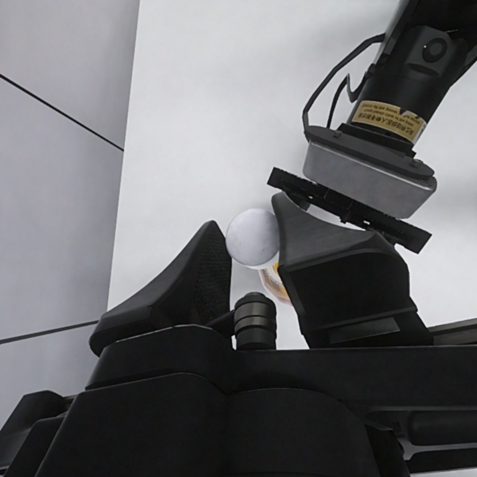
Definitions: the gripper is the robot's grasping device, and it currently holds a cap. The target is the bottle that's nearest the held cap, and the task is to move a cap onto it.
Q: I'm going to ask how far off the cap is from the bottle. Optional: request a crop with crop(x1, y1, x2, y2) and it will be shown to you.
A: crop(200, 170, 360, 330)
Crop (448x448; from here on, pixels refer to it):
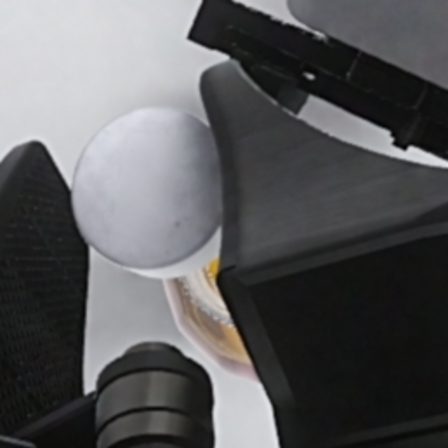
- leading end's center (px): [166, 200]
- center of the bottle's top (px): [240, 256]
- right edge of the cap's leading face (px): [244, 195]
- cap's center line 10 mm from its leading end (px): [150, 187]
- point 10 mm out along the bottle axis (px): [231, 253]
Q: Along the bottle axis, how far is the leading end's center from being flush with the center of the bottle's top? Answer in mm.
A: Unclear from nearly end-on: roughly 0 to 13 mm. A side view would settle it.
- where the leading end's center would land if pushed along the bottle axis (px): [175, 204]
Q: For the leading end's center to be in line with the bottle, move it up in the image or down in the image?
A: down
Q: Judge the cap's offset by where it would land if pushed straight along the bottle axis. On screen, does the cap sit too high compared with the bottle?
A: Yes
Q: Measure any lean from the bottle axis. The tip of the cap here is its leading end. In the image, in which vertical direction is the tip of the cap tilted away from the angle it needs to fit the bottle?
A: Down
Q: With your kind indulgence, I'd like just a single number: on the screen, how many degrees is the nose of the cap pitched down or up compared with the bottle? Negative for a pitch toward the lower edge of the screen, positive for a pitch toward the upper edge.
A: -6°
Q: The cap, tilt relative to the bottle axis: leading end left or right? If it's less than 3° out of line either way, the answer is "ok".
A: ok
